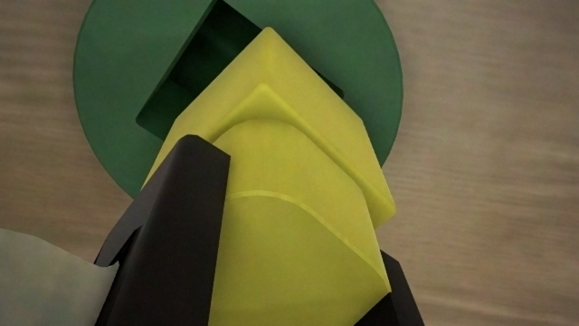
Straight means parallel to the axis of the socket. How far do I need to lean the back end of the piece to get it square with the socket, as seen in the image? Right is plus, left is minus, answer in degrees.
-1.6°

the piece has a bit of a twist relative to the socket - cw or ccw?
cw

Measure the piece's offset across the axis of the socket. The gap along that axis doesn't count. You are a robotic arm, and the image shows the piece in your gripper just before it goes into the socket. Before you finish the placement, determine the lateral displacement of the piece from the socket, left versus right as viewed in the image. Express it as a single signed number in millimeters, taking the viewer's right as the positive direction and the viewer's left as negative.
+7.7 mm

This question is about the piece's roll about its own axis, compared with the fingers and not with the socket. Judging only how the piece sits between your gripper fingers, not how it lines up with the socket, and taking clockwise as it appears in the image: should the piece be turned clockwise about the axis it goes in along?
No

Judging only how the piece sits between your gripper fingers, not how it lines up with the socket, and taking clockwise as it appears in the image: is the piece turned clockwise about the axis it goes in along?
Yes
